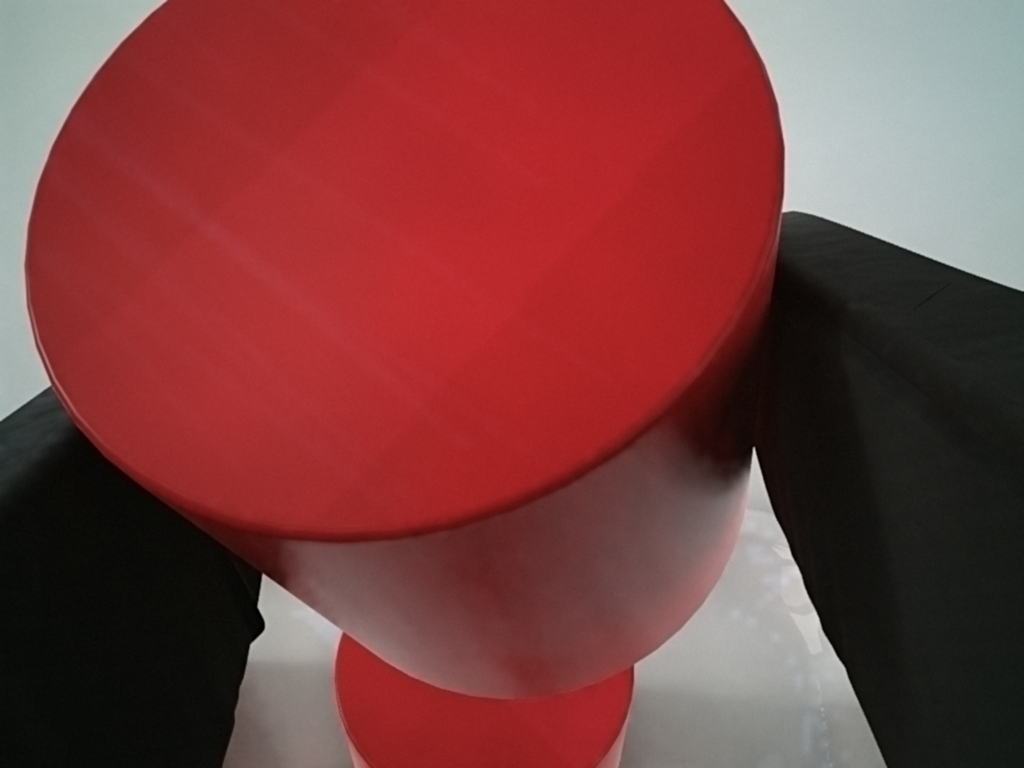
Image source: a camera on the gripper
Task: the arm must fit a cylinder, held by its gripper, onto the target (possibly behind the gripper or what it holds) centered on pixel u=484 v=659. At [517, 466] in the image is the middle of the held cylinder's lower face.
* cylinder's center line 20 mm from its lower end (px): [479, 379]
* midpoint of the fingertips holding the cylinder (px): [476, 378]
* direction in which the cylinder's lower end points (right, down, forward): [0.16, 0.43, 0.89]
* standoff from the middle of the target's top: 62 mm
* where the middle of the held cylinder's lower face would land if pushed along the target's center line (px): [515, 724]
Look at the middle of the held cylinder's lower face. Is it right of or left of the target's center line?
right
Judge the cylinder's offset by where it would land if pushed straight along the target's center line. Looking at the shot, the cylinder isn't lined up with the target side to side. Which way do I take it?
Left
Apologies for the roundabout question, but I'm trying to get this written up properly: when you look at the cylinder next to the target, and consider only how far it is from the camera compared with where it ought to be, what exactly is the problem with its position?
It's too close to the camera
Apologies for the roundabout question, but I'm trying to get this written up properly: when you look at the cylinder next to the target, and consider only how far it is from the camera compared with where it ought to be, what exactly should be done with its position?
Move it farther from the camera
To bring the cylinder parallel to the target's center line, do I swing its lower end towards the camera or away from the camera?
towards
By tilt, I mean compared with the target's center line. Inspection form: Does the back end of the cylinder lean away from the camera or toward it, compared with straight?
The back end leans 15° toward the camera.
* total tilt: 18°
